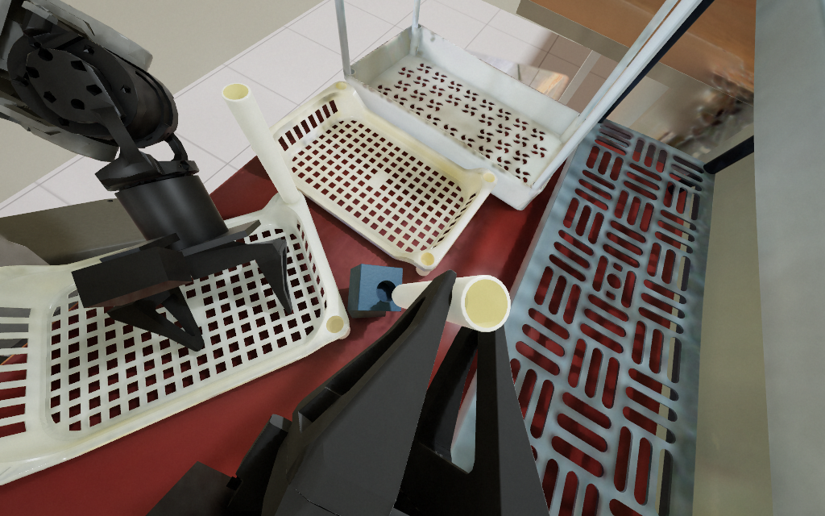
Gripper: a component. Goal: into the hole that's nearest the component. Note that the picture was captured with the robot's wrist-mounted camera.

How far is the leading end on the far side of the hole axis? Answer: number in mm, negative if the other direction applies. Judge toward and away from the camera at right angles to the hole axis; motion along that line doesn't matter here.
2.6

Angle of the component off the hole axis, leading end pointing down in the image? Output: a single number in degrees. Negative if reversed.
-1.7

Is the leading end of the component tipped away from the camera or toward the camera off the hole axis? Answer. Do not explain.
Away

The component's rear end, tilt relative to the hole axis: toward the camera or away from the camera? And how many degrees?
Toward, 12.0 degrees

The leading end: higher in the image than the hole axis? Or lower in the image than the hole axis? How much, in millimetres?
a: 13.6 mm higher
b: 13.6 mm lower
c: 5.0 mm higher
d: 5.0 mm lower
d

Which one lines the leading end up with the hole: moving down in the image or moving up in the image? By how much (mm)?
Up, 5.0 mm
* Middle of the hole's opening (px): [386, 291]
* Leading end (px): [400, 295]
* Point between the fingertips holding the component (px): [466, 288]
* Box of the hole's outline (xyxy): [376, 280, 396, 302]
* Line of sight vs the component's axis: 12.4 degrees
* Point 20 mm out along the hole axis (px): [394, 290]
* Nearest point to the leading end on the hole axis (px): [396, 289]
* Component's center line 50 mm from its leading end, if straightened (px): [428, 293]
